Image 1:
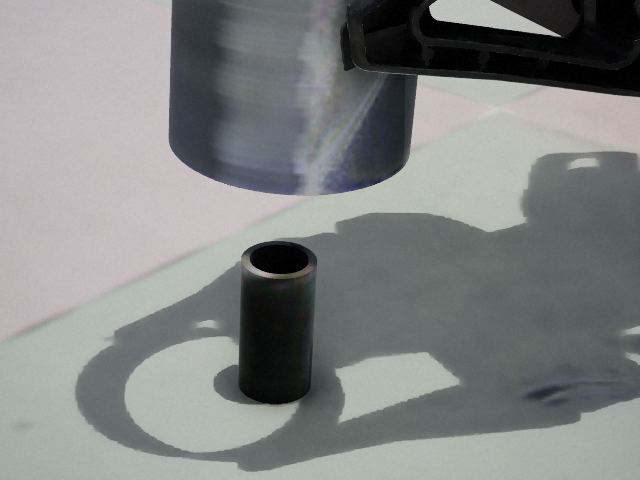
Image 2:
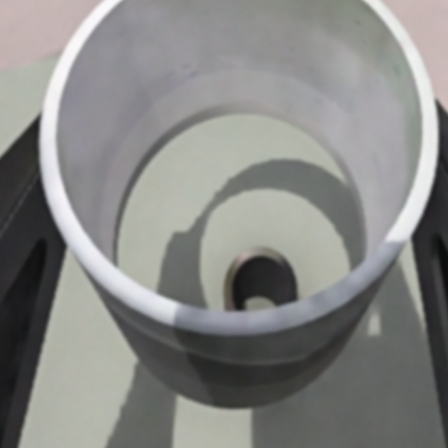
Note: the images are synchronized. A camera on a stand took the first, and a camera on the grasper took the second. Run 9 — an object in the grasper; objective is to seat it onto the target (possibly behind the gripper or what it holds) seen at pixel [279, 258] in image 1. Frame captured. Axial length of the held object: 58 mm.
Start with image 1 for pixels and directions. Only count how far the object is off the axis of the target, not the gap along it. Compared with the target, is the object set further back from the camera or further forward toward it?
Further forward

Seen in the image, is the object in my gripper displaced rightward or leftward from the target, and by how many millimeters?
Rightward, 1.2 mm

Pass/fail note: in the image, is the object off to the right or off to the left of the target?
Off to the right
